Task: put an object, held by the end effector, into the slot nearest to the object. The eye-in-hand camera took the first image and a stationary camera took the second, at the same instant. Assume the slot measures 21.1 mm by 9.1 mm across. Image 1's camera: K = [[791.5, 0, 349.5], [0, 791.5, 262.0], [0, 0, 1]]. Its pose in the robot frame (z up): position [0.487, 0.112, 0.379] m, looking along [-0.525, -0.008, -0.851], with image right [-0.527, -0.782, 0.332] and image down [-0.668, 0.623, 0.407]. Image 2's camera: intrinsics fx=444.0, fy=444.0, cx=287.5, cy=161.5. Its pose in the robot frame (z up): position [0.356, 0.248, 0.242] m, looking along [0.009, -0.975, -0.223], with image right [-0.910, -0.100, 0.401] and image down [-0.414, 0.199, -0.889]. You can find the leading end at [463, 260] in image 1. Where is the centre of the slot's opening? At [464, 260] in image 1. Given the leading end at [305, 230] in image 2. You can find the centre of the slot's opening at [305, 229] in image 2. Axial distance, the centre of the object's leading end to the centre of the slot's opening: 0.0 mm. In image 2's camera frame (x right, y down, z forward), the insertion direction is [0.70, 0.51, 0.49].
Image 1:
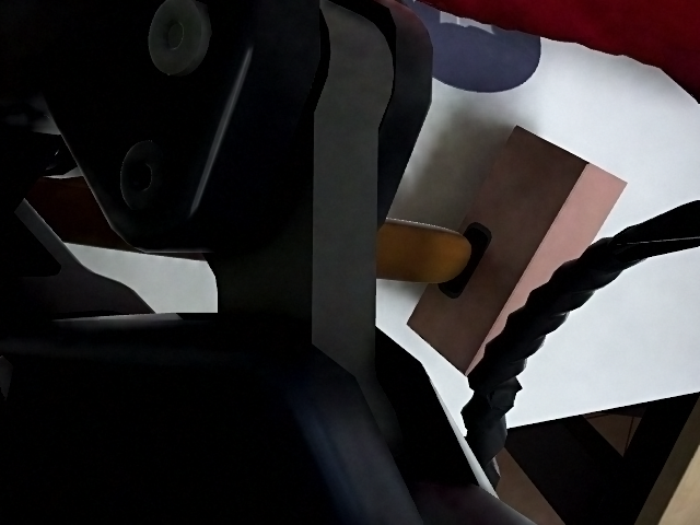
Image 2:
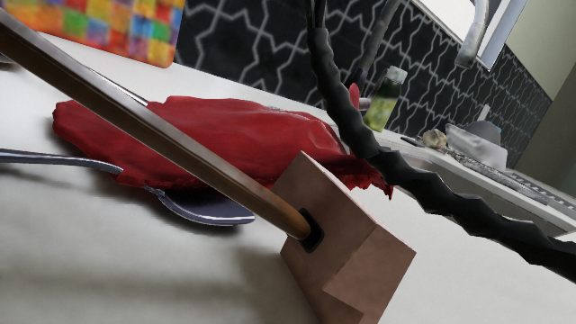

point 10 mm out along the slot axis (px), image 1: [444, 254]
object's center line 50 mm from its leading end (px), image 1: [348, 242]
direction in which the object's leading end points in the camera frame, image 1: [0.71, 0.09, 0.69]
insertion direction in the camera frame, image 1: [0.70, 0.18, 0.69]
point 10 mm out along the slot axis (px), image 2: [288, 217]
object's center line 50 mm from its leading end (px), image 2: [210, 165]
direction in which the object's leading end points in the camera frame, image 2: [0.66, 0.51, 0.55]
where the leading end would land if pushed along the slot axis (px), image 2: [305, 230]
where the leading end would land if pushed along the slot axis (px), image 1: [463, 260]
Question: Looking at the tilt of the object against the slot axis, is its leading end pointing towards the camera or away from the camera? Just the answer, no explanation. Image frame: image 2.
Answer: away
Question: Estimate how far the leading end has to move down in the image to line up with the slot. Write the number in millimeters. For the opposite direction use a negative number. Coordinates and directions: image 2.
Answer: -0.3
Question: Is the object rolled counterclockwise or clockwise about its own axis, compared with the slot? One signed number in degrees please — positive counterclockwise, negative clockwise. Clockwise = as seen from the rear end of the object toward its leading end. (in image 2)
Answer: -4.7
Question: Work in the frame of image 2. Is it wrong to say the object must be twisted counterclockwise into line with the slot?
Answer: No
